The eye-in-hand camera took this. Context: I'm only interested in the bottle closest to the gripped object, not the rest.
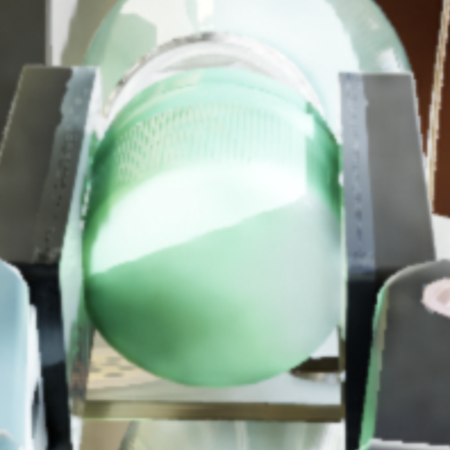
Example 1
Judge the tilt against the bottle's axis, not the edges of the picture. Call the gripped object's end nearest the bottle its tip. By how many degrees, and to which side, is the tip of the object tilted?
2° to the left
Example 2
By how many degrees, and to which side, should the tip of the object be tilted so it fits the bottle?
2° to the right
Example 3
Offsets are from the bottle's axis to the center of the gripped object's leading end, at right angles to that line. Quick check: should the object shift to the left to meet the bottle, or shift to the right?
It should shift to the left.
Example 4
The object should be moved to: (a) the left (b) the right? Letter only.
a
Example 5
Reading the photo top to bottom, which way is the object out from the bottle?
Toward the bottom
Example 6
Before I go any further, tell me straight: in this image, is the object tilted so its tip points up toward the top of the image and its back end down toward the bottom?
Yes
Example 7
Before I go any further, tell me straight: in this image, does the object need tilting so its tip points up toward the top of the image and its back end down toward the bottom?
No
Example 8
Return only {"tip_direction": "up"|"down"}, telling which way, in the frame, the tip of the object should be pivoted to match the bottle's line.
{"tip_direction": "down"}
